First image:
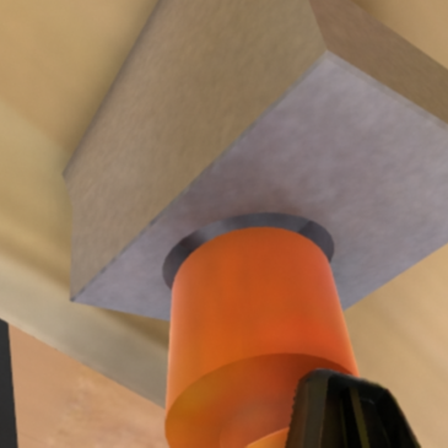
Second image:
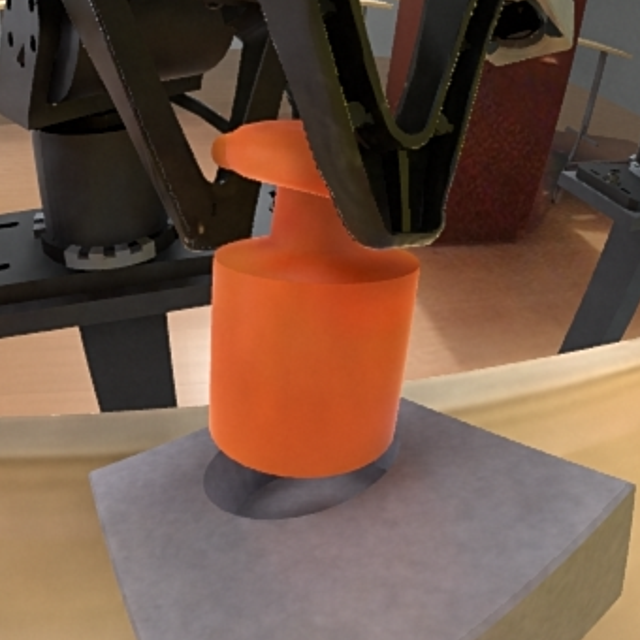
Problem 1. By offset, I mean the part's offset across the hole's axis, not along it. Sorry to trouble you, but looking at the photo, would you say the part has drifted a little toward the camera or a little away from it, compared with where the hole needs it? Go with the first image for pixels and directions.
toward
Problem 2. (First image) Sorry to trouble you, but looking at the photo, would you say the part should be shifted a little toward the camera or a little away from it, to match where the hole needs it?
away
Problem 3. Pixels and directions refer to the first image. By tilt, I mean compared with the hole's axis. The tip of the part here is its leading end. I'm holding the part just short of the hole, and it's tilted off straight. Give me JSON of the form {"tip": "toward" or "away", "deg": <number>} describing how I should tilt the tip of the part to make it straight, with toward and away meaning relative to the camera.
{"tip": "toward", "deg": 16}
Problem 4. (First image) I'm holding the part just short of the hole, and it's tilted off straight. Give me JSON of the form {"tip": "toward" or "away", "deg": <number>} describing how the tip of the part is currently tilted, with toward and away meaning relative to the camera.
{"tip": "away", "deg": 16}
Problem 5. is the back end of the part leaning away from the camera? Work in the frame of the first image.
no
